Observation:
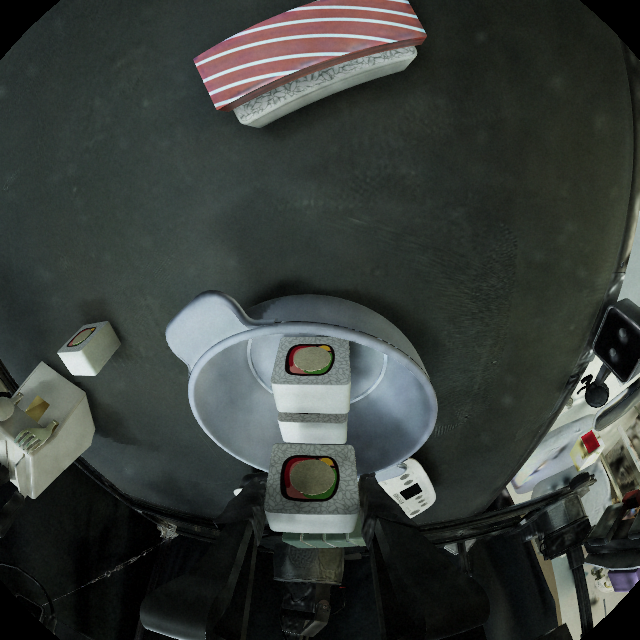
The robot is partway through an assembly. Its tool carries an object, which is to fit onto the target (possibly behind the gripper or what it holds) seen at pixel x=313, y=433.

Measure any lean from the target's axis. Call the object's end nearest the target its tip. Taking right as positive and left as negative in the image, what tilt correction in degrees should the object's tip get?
2.8°
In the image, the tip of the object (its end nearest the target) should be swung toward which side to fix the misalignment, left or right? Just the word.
right
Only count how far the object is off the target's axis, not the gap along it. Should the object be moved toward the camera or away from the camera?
away from the camera
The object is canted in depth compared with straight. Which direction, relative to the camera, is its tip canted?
Away from the camera
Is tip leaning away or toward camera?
away
